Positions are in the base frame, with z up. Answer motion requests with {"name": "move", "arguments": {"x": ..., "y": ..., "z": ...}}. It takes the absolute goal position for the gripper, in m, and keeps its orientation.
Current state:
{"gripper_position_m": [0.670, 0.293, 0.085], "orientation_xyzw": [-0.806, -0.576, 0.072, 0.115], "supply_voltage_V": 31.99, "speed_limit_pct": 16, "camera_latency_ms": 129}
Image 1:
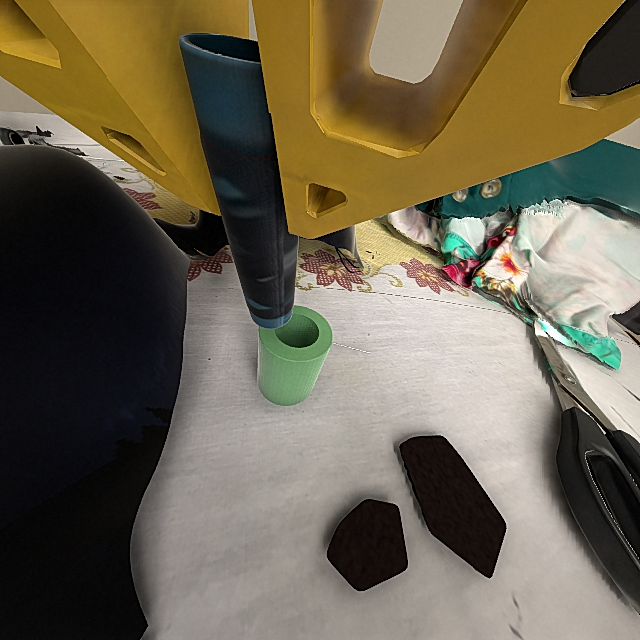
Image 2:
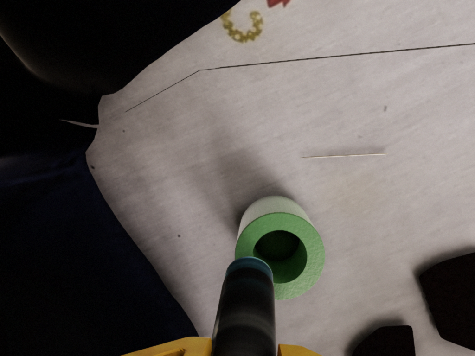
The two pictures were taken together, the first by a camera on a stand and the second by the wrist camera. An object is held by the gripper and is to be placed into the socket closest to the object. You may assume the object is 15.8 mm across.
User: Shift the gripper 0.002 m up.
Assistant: {"name": "move", "arguments": {"x": 0.670, "y": 0.293, "z": 0.087}}
